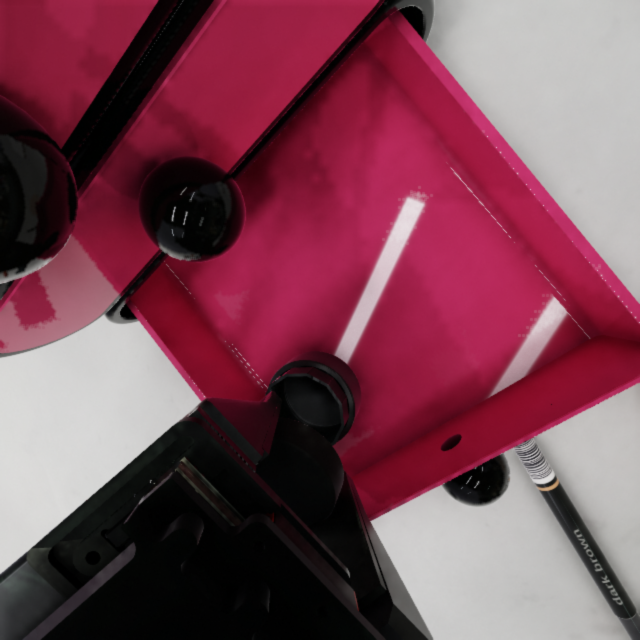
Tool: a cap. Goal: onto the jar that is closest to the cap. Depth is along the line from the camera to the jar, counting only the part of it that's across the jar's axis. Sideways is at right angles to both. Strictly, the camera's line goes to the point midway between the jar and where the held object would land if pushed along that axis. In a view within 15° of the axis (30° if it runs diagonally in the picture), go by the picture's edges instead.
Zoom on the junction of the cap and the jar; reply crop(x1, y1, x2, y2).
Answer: crop(180, 310, 450, 580)
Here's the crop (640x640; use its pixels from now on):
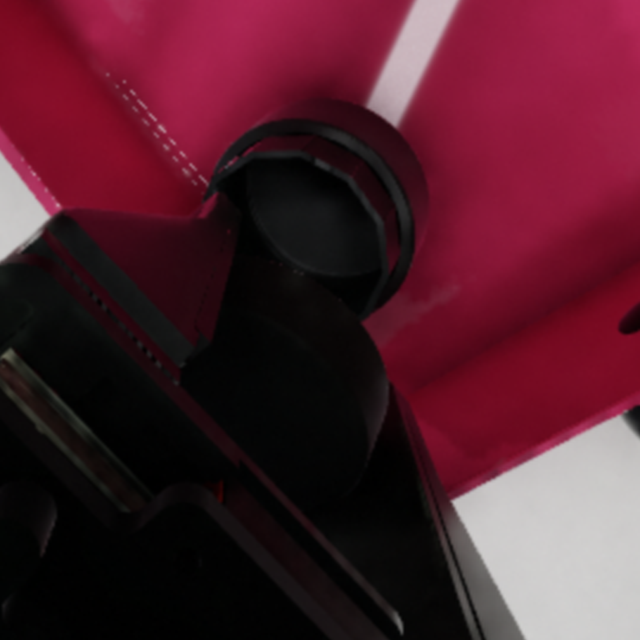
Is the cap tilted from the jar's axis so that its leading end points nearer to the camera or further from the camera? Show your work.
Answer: Leading end at (265, 358)
10 mm back along its center line: (242, 399)
If it were straight, that would be at (244, 390)
The difference has a component of 9.6 px further from the camera
At about 4.68 px/mm, that's 9.6 / 4.68 = 2.1 mm
Its tail end leans asin(2.1 / 10) = 12° that way, so its leading end points nearer to the camera
So: nearer
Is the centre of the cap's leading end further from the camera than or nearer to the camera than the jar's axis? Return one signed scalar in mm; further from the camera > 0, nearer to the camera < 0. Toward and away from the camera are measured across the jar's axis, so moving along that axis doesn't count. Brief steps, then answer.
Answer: Leading end at (265, 358), jar at (289, 247)
Gap along the axis ≈ 18.2 mm
Pushed straight on, it lands at (298, 309)
Its miss has a component of 44.1 px further from the camera
Scale that way ≈ 4.27 px/mm
Offset = 44.1 / 4.27 = 10.3 mm
So: 10.3
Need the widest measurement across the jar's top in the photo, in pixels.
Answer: 207 px
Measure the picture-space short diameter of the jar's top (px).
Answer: 176 px
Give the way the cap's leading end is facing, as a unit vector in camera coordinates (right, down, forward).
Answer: [0.33, -0.40, 0.85]
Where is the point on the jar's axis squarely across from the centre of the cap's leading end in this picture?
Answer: (255, 290)
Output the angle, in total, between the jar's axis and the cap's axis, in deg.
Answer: 13°
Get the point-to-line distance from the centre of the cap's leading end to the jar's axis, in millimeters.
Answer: 13.5 mm
